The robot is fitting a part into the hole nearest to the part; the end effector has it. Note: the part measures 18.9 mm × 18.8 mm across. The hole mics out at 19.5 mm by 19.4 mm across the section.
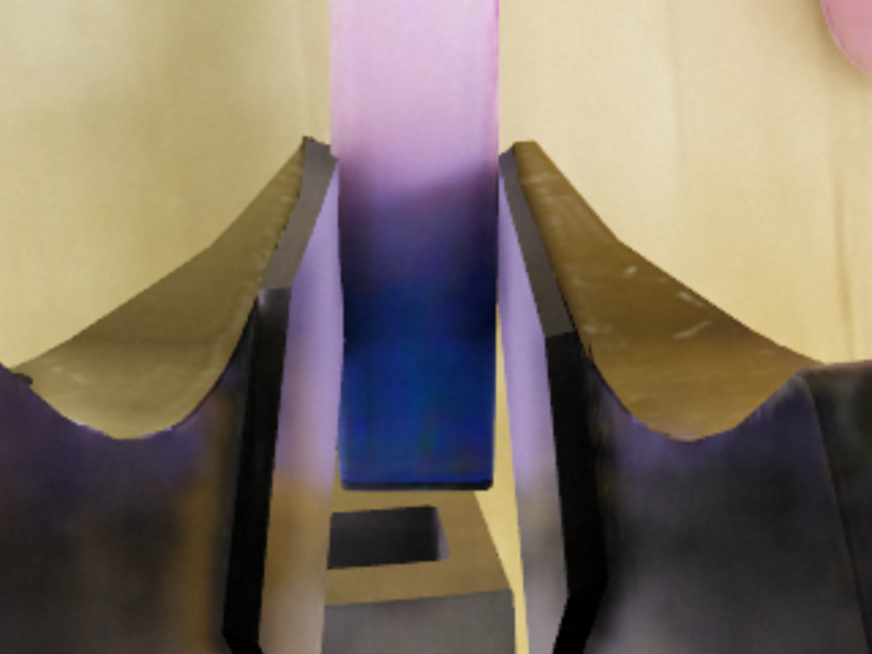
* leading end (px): [416, 458]
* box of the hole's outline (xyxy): [298, 504, 452, 571]
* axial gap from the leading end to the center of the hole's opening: 14 mm
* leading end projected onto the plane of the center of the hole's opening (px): [422, 554]
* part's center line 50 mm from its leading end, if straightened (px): [391, 71]
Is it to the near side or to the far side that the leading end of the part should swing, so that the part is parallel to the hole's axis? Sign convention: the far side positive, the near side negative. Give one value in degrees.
-8
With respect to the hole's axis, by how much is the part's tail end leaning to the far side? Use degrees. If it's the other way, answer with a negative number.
-8
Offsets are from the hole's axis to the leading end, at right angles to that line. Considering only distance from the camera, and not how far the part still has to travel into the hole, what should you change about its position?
Move it farther from the camera
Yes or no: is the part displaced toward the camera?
Yes
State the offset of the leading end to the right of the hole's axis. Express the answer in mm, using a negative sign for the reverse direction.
+7
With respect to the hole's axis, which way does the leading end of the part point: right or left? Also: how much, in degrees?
left, 3°
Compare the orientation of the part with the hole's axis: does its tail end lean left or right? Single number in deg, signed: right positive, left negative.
+3
